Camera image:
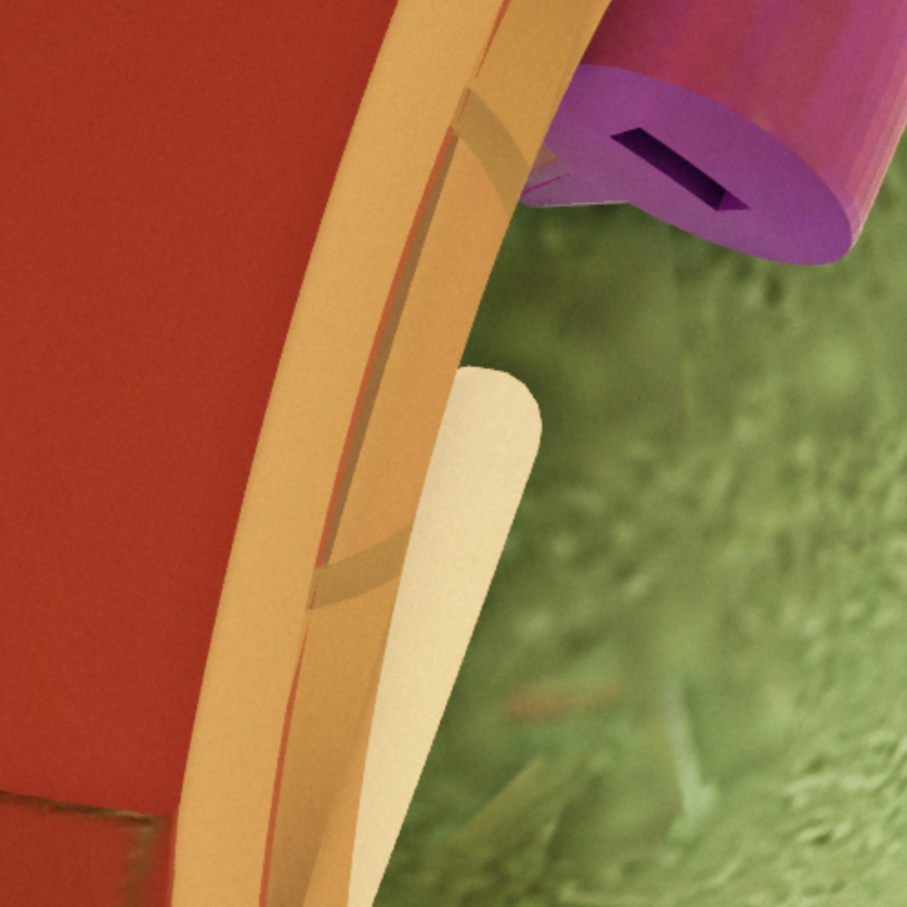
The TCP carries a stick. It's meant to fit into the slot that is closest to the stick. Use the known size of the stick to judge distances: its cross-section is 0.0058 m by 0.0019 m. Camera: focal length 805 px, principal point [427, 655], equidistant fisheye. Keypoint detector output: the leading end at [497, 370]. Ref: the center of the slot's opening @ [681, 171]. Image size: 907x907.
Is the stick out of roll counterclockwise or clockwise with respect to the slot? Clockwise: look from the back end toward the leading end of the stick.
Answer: Clockwise
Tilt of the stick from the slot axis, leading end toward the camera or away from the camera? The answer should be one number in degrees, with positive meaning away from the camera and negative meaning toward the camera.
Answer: 0
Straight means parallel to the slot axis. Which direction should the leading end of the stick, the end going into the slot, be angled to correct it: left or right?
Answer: right
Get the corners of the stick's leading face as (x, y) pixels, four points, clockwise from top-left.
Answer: [443, 352], [458, 355], [551, 389], [533, 385]
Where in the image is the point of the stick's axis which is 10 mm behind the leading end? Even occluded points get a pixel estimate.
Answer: [429, 567]
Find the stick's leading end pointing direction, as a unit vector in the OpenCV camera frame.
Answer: [0.31, -0.90, -0.30]
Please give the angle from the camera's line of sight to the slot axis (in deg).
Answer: 68
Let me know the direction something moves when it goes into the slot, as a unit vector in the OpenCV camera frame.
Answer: [0.42, -0.86, -0.30]
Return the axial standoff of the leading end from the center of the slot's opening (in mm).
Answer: 12.9
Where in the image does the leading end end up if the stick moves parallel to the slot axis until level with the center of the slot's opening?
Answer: [611, 141]
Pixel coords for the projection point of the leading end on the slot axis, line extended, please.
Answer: [567, 403]
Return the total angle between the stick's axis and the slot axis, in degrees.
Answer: 7
